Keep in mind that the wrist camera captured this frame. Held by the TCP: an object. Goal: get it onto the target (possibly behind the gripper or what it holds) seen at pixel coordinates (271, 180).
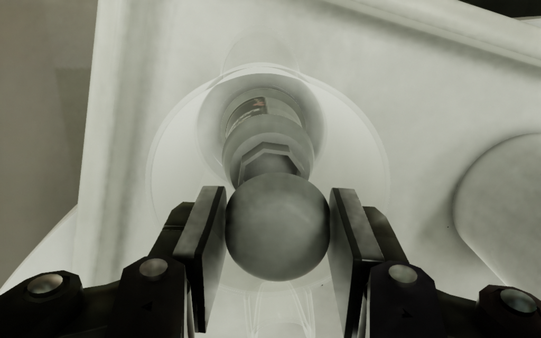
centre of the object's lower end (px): (277, 220)
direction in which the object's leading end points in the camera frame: [0.03, -0.40, 0.92]
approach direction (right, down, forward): [-0.06, -0.36, 0.93]
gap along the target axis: 3.1 cm
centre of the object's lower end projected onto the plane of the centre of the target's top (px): (271, 180)

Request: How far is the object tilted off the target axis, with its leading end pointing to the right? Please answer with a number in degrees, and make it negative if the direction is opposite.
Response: 5

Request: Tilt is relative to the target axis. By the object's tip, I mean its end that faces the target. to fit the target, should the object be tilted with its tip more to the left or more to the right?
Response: left
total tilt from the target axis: 5 deg
